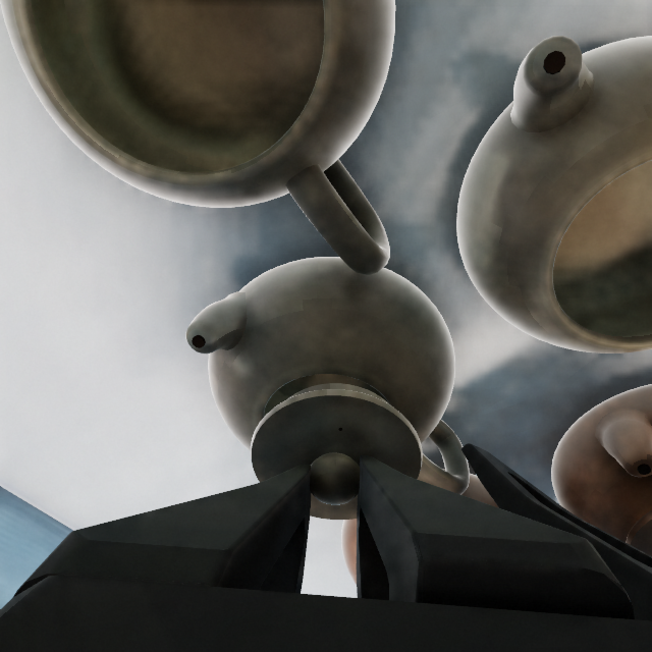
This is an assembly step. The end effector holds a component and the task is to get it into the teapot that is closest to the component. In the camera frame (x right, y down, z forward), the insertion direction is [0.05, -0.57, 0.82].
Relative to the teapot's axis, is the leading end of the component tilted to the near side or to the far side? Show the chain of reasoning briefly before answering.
If it were straight, the component would be seen about 47° from end-on
It's seen about 42° from end-on
Its tail end leans 47 - 42 = 5° to the near side, so its leading end points to the far side
Answer: far side
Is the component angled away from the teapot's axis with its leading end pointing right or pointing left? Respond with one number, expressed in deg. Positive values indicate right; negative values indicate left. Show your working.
Leading end at (336, 434)
20 mm back along its center line: (334, 492)
If it were straight, that would be at (334, 497)
The difference has a component of 0.6 px left
At about 4.14 px/mm, that's 0.6 / 4.14 = 0.1 mm
Its tail end leans asin(0.1 / 20) = 0° that way
Answer: 0
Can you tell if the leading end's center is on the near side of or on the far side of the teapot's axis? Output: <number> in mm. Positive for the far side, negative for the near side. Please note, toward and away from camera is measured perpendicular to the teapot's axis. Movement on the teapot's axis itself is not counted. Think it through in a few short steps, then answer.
Leading end at (336, 434), teapot at (328, 426)
Gap along the axis ≈ 8.3 mm
Pushed straight in, it lands at (337, 413)
Its miss has a component of 13.4 px to the near side
Scale that way ≈ 2.41 px/mm
Offset = 13.4 / 2.41 = 5.6 mm
Answer: -5.6
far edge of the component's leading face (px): (334, 481)
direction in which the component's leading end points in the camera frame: [0.05, -0.49, 0.87]
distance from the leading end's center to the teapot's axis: 6.1 mm
